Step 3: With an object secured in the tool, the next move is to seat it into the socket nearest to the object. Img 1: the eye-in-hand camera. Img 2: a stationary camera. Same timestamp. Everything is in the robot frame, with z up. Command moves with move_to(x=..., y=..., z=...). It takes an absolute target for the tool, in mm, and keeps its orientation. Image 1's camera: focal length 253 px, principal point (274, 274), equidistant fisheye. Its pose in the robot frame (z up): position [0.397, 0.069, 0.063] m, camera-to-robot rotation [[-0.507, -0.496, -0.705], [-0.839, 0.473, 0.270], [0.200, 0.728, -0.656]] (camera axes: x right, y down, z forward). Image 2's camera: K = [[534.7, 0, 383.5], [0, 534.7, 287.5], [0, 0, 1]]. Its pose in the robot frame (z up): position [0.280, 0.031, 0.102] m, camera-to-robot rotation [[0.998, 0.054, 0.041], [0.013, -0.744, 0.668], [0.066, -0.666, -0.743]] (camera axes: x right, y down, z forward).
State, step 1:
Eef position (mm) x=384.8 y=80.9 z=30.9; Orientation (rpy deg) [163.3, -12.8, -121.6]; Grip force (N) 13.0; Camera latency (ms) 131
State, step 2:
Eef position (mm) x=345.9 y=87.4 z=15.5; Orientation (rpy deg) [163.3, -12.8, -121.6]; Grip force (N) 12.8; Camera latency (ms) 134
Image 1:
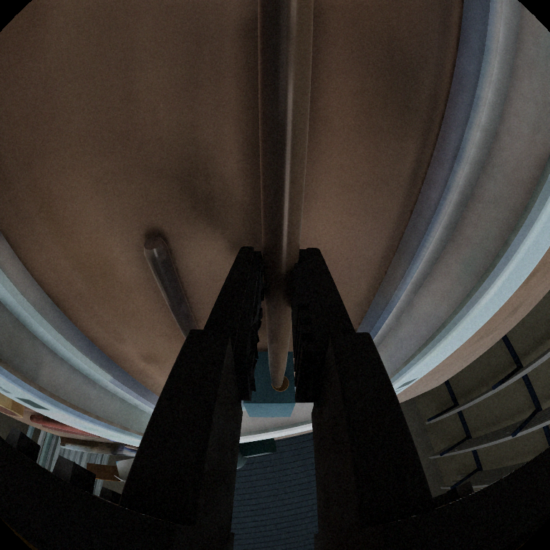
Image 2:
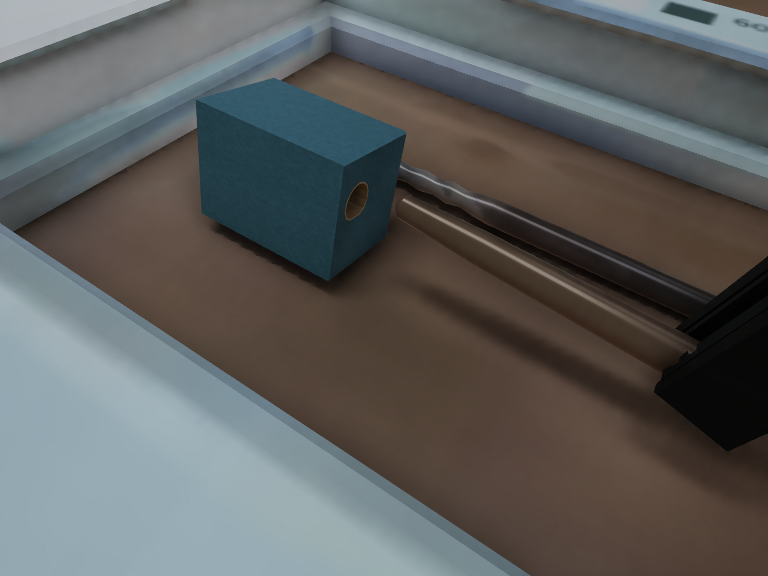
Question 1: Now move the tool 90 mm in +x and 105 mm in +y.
move_to(x=435.9, y=192.4, z=15.5)
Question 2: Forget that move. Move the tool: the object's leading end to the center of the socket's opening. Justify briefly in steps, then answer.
Now at x=345.9 y=87.4 z=15.5
Move by x=-9.3 y=3.0 z=-2.5
x: 345.9 - 9.3 = 336.6
y: 87.4 + 3.0 = 90.4
z: 15.5 - 2.5 = 13.0
Answer: move_to(x=336.6, y=90.4, z=13.0)
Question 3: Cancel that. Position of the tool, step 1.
x=384.8 y=80.9 z=30.9
